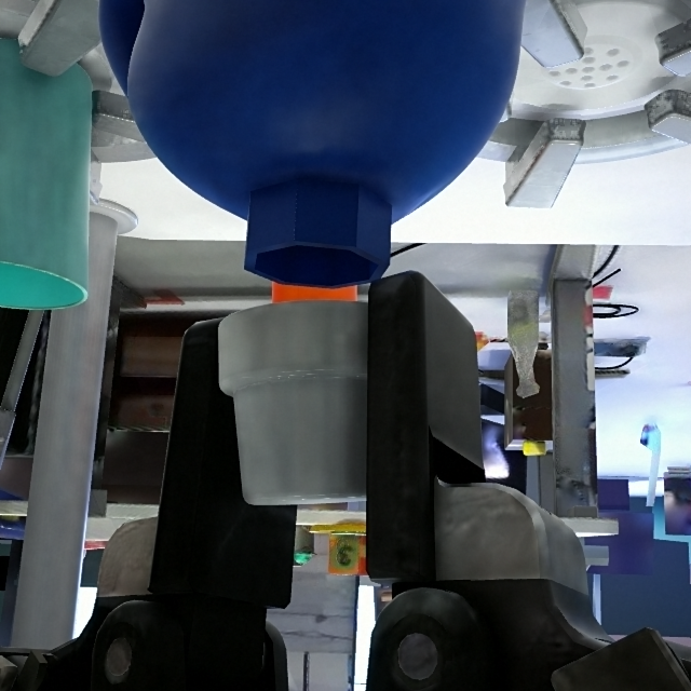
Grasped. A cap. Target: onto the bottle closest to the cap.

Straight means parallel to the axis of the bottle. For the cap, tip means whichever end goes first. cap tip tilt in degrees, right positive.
-4.4
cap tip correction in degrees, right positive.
4.4
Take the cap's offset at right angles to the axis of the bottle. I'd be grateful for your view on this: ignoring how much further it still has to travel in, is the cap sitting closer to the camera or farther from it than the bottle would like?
farther
